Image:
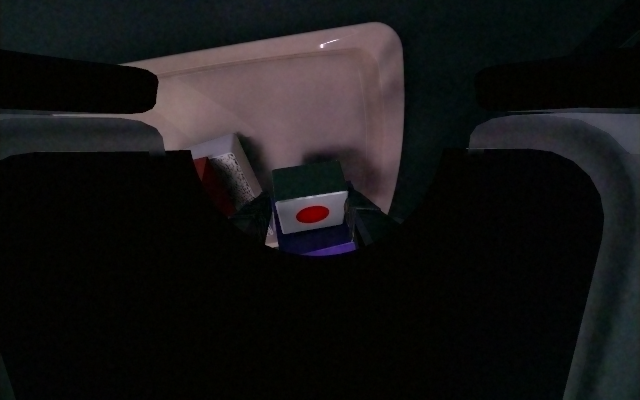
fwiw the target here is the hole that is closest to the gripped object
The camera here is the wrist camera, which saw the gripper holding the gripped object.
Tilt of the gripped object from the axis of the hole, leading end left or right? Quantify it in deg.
4 degrees left
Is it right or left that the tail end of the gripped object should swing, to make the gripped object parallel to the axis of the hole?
left
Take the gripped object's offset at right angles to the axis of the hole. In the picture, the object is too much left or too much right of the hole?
Too much left
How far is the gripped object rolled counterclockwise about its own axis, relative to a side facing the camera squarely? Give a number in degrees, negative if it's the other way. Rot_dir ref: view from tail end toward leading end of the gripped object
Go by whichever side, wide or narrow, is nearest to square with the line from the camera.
5
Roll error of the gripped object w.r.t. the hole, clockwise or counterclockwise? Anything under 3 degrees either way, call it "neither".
neither
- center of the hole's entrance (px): [318, 215]
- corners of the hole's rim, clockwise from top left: [286, 207], [343, 194], [353, 223], [291, 237]
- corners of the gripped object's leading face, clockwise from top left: [279, 206], [336, 197], [343, 224], [282, 235]
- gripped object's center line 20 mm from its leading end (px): [309, 197]
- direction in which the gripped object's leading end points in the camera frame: [0.01, 0.55, 0.84]
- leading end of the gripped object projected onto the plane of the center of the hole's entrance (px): [310, 216]
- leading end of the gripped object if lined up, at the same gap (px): [318, 214]
